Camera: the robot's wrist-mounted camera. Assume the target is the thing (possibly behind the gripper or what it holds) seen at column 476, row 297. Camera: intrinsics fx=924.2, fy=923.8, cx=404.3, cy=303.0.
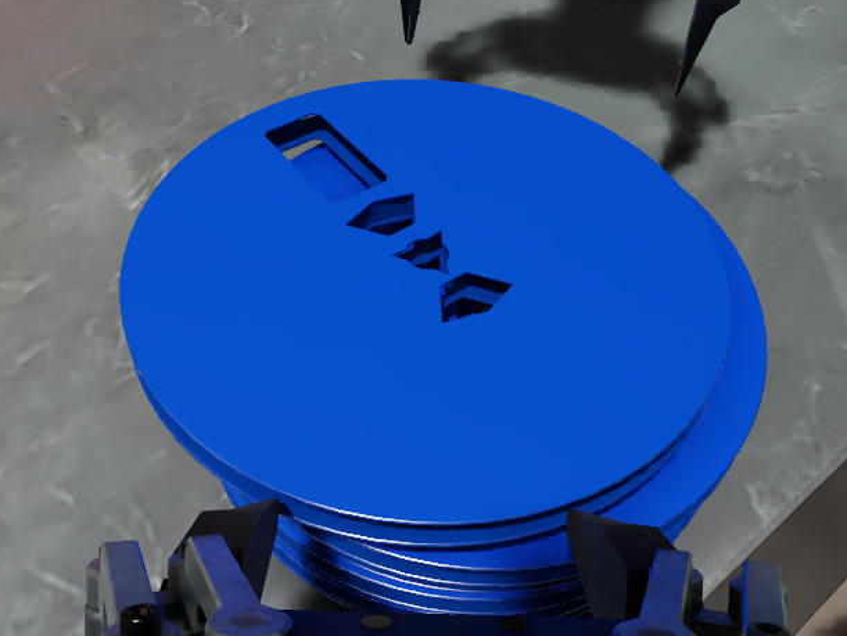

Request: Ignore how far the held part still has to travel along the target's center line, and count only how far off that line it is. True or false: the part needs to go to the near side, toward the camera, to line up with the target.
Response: False
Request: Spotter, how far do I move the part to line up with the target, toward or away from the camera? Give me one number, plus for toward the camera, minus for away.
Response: -2 mm
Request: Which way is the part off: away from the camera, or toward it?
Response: toward
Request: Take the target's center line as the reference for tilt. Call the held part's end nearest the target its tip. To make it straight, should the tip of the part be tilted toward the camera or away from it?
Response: The tip should be tilted 4° away from the camera.
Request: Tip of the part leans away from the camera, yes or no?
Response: No
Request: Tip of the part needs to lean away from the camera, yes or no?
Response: Yes
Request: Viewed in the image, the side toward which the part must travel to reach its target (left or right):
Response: Right
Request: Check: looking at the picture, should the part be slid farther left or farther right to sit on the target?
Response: Farther right
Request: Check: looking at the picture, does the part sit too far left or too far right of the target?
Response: Too far left
